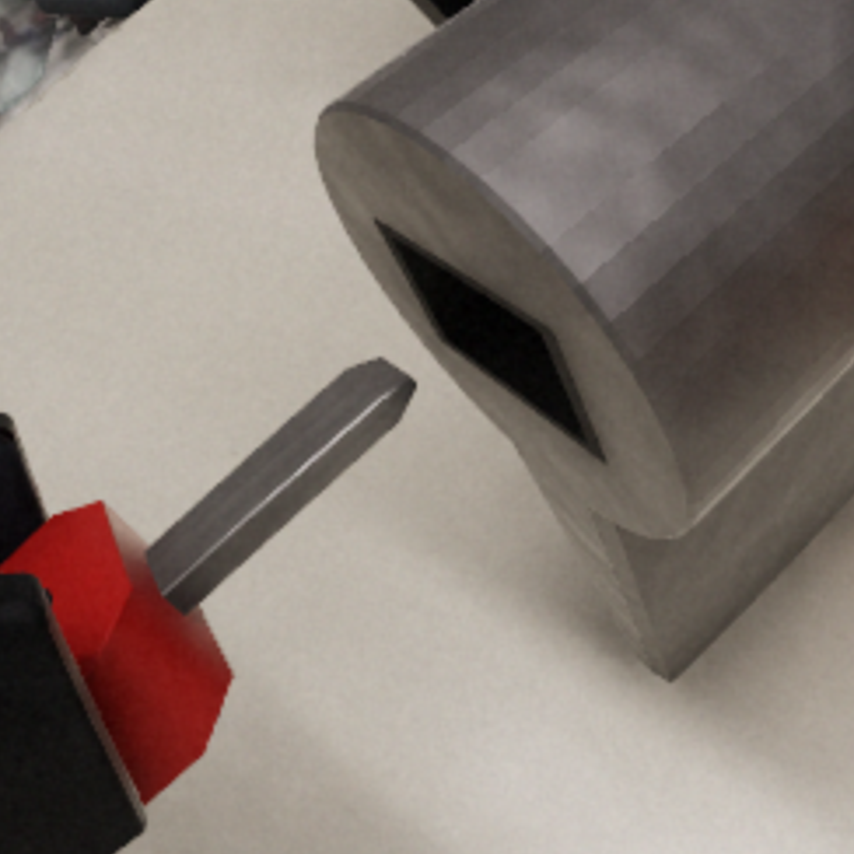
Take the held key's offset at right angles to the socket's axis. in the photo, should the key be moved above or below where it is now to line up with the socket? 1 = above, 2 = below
2
